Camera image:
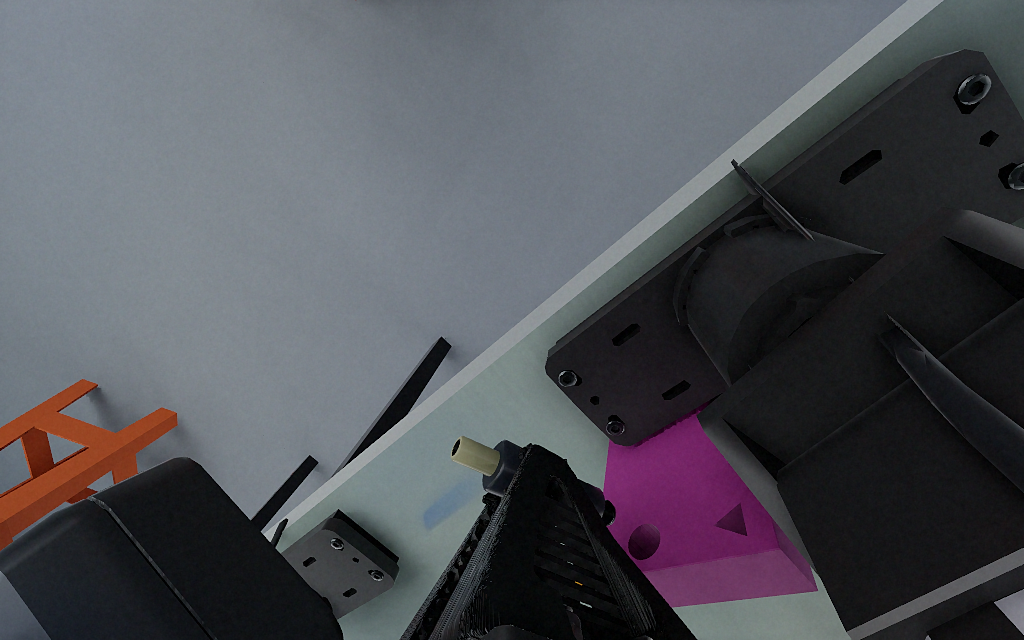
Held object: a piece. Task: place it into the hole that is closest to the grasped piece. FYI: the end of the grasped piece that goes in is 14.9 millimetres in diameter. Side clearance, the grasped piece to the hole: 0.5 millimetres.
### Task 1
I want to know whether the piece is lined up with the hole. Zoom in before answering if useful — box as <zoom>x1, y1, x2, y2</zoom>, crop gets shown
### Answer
<zoom>560, 470, 720, 630</zoom>
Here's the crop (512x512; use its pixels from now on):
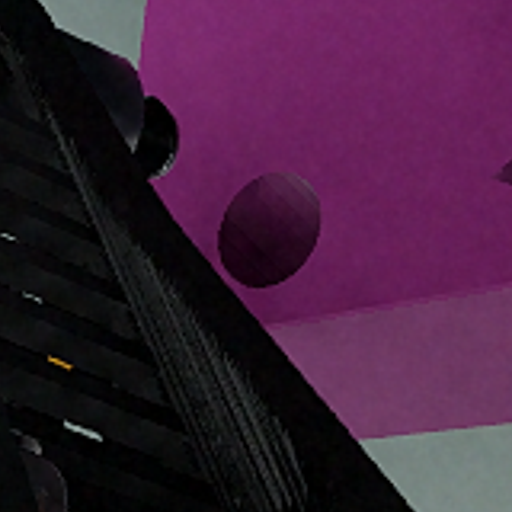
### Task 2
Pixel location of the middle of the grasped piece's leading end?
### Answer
[158, 143]
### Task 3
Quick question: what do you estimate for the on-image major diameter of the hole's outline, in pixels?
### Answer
122
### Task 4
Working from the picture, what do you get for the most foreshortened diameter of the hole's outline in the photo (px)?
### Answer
95
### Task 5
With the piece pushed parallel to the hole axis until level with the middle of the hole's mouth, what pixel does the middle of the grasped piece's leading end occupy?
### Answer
[300, 284]
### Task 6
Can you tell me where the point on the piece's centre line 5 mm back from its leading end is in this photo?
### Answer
[125, 129]
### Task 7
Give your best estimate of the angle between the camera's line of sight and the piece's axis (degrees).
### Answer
52
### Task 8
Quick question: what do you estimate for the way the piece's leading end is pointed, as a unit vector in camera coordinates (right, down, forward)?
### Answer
[0.84, 0.47, 0.26]
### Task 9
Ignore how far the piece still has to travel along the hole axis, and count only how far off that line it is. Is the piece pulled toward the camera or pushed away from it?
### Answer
pulled
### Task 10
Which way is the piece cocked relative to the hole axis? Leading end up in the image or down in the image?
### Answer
up
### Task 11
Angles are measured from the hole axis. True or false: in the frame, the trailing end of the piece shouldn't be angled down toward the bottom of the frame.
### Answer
True
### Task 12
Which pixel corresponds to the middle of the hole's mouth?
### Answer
[268, 227]
